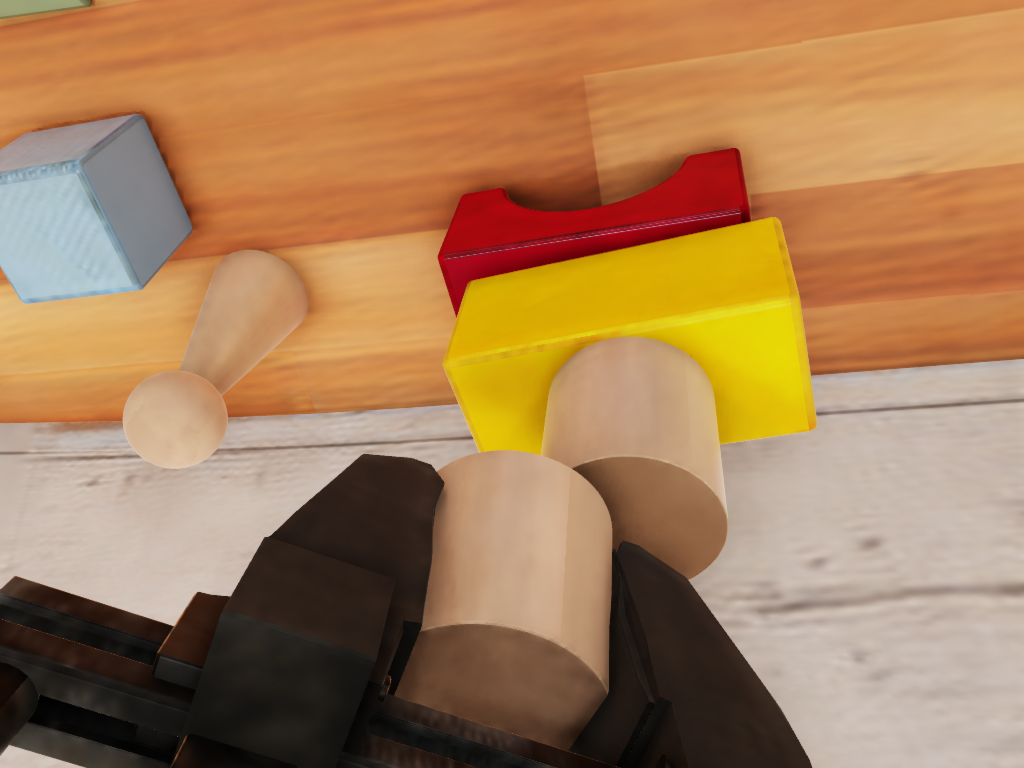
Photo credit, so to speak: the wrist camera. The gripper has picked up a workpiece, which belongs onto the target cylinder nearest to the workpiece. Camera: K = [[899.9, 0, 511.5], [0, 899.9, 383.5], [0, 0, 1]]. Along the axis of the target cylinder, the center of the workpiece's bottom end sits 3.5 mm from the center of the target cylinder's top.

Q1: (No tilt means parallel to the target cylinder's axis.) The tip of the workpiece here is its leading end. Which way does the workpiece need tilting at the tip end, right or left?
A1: Right

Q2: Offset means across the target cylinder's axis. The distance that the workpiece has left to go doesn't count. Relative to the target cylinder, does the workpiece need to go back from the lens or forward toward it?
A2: Back from the lens, 1.4 mm.

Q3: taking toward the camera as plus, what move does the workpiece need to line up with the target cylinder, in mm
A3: -1.4 mm

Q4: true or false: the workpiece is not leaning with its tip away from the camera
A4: false
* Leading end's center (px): (511, 527)
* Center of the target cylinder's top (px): (628, 529)
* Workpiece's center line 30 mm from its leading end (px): (487, 705)
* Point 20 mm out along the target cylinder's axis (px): (625, 641)
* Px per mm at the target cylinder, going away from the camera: 4.8
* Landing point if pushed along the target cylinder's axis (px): (514, 509)
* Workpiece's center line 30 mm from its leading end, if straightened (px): (479, 711)
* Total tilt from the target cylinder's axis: 3 degrees
